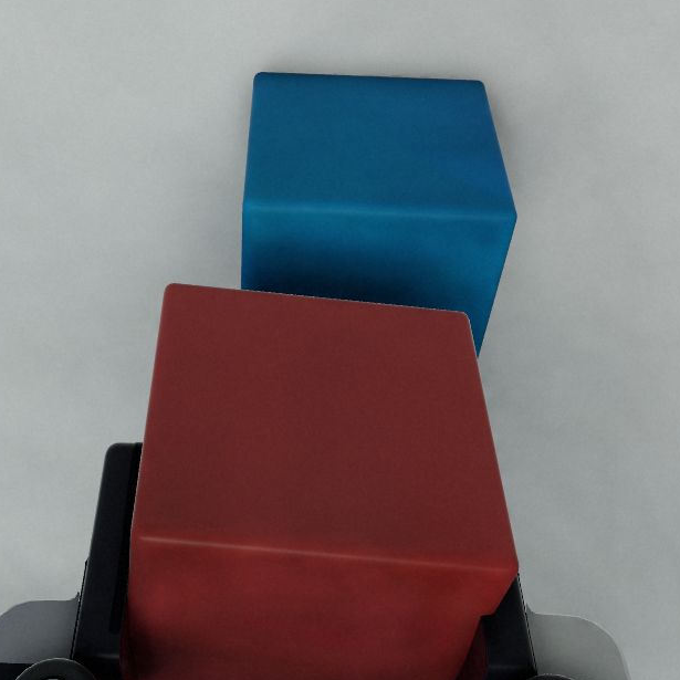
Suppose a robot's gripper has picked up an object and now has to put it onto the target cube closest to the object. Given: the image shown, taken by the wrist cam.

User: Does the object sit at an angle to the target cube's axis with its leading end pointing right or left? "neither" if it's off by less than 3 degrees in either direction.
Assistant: neither
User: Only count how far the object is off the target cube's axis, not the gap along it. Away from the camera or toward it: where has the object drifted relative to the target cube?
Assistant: Toward it
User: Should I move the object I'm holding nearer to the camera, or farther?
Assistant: I should move it farther.
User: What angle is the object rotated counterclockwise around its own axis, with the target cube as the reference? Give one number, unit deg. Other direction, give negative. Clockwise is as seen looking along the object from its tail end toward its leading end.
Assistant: -5
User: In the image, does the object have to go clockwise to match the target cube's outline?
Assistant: No.
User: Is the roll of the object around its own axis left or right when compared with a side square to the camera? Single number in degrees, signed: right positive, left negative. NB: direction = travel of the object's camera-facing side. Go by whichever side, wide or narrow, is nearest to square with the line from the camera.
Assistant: 9
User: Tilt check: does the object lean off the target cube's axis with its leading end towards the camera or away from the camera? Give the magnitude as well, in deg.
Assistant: 0 degrees
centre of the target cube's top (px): (365, 312)
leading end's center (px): (296, 396)
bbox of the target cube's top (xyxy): [238, 203, 521, 402]
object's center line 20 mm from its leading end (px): (297, 485)
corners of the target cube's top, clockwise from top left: (241, 203), (521, 215), (468, 402), (238, 391)
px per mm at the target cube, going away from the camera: 3.7
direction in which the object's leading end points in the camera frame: [0.04, -0.72, 0.70]
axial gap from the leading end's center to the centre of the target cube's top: 25.0 mm
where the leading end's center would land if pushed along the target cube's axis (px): (297, 304)
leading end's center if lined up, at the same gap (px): (370, 405)
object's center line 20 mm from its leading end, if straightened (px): (294, 485)
